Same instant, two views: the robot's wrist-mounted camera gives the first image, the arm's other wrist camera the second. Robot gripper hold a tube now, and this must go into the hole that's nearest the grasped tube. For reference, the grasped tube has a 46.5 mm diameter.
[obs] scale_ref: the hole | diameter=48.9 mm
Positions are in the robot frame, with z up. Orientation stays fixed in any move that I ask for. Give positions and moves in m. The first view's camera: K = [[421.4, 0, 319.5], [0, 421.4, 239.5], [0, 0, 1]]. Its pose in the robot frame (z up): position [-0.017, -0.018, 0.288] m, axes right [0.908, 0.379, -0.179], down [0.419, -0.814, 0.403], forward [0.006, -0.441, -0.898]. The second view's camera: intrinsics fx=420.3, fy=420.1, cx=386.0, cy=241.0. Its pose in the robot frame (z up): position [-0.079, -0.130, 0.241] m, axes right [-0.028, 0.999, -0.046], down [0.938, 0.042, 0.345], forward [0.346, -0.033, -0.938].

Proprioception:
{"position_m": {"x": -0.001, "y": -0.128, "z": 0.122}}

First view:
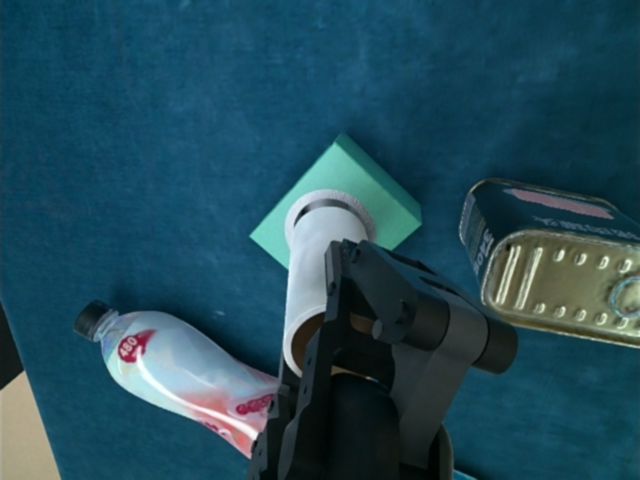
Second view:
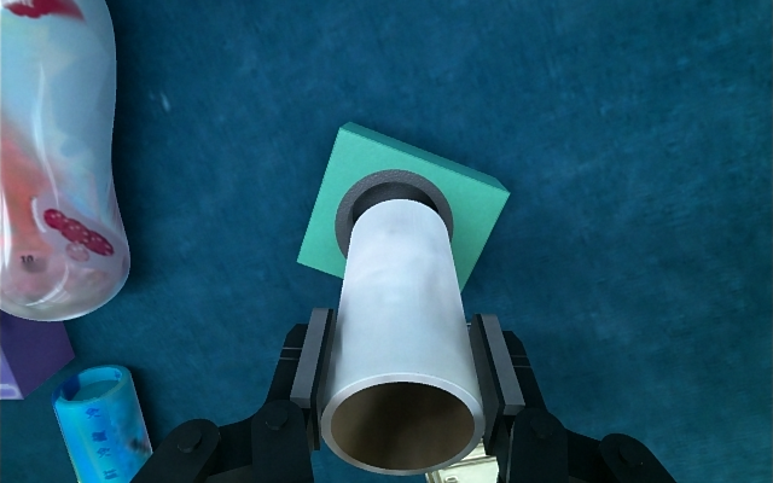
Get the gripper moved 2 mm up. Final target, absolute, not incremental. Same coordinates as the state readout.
{"x": -0.001, "y": -0.128, "z": 0.124}
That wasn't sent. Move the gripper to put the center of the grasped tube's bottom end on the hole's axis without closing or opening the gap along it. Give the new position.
{"x": -0.002, "y": -0.131, "z": 0.122}
